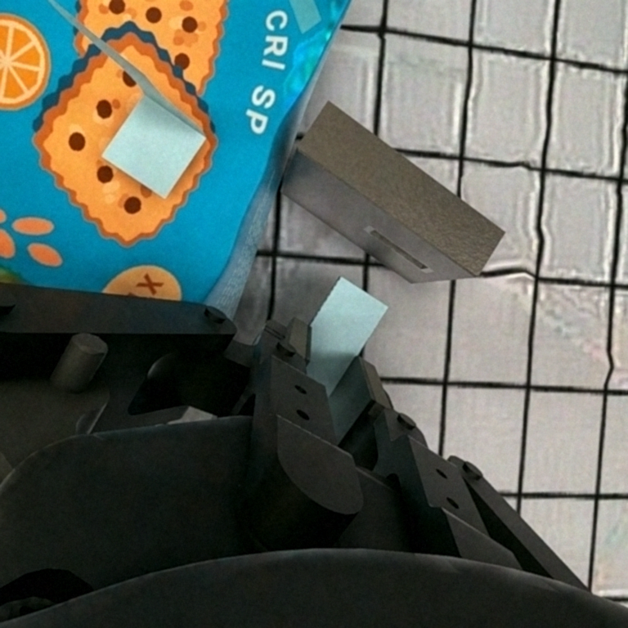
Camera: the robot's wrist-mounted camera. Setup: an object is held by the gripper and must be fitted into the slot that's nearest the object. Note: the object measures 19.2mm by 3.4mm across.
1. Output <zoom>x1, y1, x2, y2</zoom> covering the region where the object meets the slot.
<zoom>220, 170, 470, 420</zoom>
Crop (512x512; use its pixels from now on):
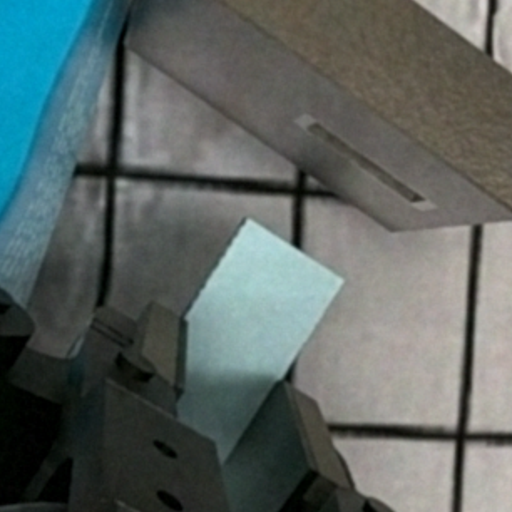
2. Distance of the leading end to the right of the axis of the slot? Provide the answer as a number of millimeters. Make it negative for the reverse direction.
-2.2
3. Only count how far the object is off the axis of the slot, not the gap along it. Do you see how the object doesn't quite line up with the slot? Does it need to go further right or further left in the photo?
It needs to go further right.
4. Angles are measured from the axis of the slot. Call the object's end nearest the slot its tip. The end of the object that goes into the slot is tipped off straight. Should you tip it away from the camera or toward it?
away
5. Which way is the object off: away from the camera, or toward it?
toward
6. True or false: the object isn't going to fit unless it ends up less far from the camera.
False
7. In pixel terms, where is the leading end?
(294, 248)
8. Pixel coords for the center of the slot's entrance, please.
(365, 163)
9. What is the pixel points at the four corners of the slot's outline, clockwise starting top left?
(304, 128), (316, 121), (427, 200), (411, 203)
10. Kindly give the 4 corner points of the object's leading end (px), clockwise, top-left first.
(244, 216), (247, 217), (345, 280), (340, 278)
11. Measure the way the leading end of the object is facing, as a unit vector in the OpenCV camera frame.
[0.53, -0.84, -0.04]
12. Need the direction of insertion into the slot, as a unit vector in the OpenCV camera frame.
[0.54, -0.84, 0.06]
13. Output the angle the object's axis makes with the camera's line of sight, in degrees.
87 degrees
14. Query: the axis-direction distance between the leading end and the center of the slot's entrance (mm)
19.5 mm
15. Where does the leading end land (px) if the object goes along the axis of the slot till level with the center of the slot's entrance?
(358, 149)
